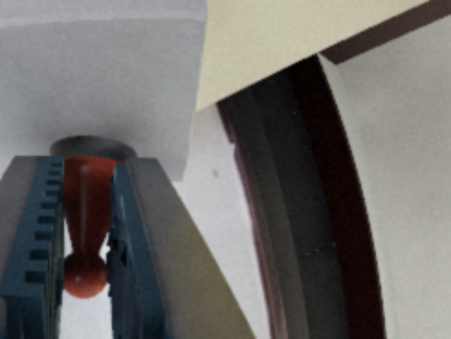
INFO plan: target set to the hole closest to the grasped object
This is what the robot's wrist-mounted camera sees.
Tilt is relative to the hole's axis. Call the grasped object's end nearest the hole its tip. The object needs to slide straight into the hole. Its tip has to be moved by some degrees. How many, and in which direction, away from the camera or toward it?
6 degrees, away from the camera.
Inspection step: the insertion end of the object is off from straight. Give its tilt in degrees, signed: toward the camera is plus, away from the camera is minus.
6°
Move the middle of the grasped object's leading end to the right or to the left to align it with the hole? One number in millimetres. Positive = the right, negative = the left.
-0.2
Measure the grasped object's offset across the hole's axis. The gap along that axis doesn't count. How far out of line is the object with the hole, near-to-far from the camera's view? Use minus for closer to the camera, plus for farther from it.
-2.0 mm
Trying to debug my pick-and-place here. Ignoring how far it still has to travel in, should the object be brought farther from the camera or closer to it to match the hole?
Farther
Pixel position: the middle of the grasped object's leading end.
(93, 167)
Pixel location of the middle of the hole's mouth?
(93, 155)
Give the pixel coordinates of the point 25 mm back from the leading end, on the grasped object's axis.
(82, 292)
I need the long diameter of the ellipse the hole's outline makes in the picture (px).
88 px
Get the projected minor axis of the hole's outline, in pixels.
35 px
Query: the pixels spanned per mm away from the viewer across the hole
1.9
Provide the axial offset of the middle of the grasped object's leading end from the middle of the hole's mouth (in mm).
3.7 mm
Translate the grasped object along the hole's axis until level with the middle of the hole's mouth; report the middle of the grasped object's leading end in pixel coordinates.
(94, 151)
